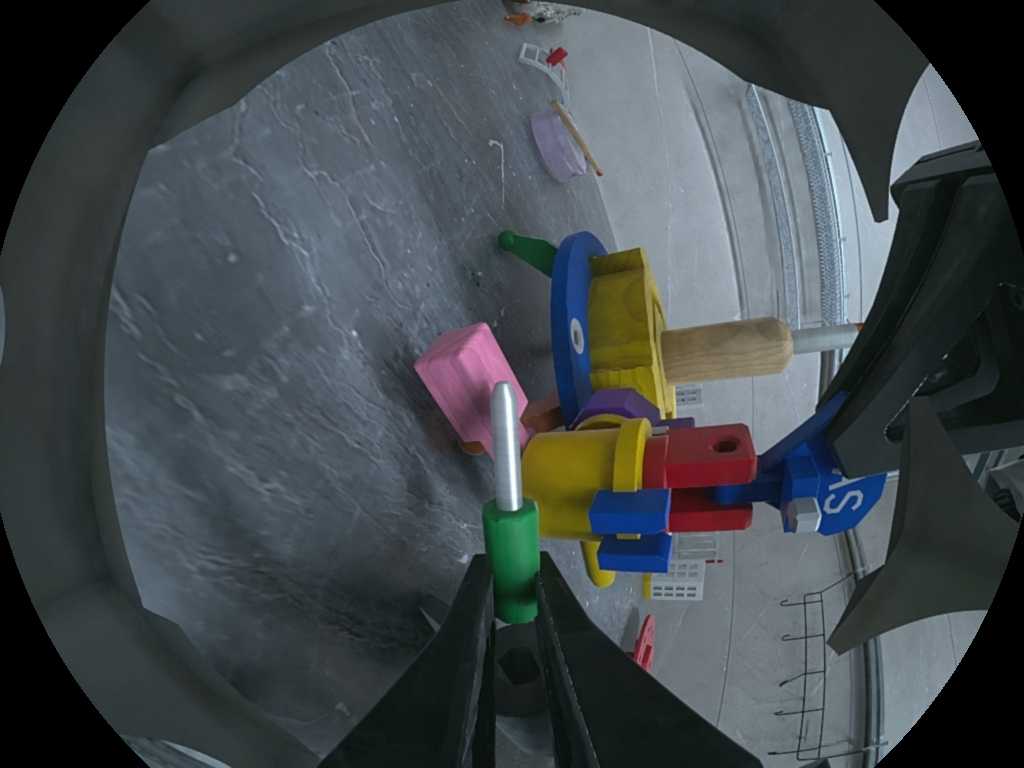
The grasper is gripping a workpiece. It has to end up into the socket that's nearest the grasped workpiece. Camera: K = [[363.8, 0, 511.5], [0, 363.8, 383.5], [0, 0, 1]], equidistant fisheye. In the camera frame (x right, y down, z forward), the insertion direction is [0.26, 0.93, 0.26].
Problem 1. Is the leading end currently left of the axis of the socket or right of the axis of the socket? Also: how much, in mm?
Right, 6.3 mm
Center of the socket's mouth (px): (520, 665)
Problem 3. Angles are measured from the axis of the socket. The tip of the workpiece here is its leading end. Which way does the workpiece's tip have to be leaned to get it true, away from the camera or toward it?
Away
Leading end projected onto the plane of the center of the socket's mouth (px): (538, 657)
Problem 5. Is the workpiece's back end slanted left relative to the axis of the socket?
No
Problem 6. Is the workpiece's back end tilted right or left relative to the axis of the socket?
Right
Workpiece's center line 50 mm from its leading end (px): (506, 439)
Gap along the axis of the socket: 27.8 mm
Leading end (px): (516, 610)
